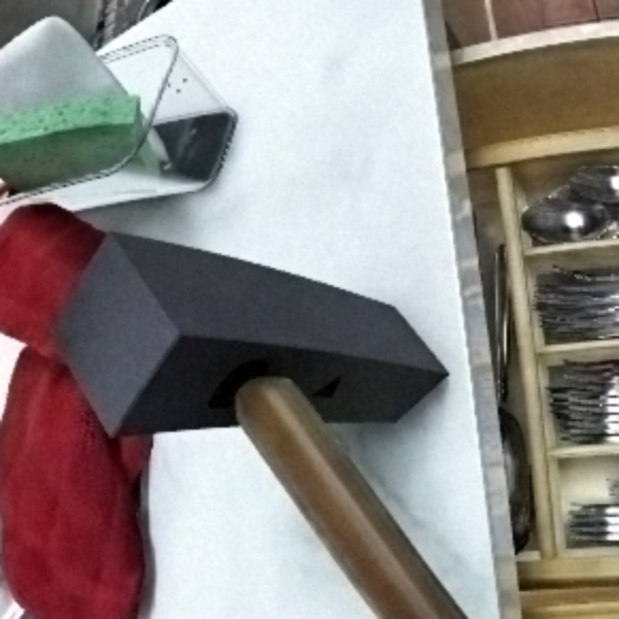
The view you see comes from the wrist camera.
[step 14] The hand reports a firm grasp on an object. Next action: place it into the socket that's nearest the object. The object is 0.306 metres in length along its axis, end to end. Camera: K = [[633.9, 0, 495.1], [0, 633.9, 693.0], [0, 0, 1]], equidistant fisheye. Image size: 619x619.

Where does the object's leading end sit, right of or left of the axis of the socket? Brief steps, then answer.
Leading end at (255, 389), socket at (238, 385)
Gap along the axis ≈ 2.6 mm
Pushed straight in, it lands at (250, 382)
Its miss has a component of 11.7 px right
Scale that way ≈ 4.1 px/mm
Offset = 11.7 / 4.1 = 2.9 mm
=> Right

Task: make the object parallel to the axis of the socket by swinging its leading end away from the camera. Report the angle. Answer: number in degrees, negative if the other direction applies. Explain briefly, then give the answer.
If it were straight, the object would be seen about 63° from end-on
It's seen about 64° from end-on
Its tail end leans 64 - 63 = 1° away from the camera, so its leading end points towards the camera
=> 1
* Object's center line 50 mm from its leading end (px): (368, 545)
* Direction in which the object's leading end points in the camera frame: [-0.58, -0.80, -0.16]
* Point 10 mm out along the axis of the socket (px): (258, 413)
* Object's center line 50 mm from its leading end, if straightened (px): (369, 544)
